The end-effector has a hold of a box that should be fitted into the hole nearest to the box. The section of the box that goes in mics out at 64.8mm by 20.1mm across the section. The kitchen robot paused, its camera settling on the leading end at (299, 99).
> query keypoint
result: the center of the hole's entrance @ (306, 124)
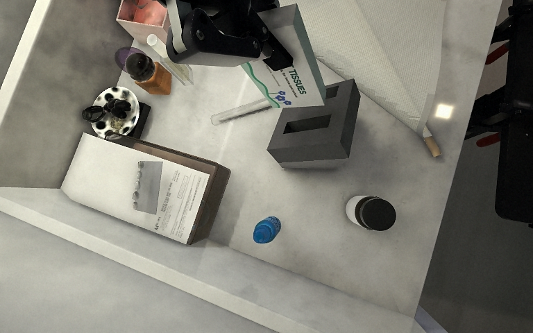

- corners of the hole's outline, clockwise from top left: (287, 122), (331, 114), (328, 127), (282, 134)
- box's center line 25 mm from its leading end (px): (292, 88)
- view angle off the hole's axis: 52 deg
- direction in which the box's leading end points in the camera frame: [0.40, 0.28, 0.87]
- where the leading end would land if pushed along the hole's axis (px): (311, 120)
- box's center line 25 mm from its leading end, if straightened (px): (289, 84)
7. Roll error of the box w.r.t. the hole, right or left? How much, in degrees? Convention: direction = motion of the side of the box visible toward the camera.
0 deg
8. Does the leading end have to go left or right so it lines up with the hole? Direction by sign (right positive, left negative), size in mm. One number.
-8.8
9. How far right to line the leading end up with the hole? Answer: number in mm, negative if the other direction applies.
-8.8
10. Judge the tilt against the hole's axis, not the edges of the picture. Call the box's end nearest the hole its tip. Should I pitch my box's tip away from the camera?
No.
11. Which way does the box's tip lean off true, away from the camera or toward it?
Away
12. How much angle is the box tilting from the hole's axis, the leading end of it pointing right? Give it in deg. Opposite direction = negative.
-1
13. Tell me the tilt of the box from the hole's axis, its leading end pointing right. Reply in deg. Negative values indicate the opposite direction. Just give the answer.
-1
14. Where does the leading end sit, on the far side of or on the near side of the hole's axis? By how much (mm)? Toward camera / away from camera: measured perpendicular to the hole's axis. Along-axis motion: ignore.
1.4 mm to the far side
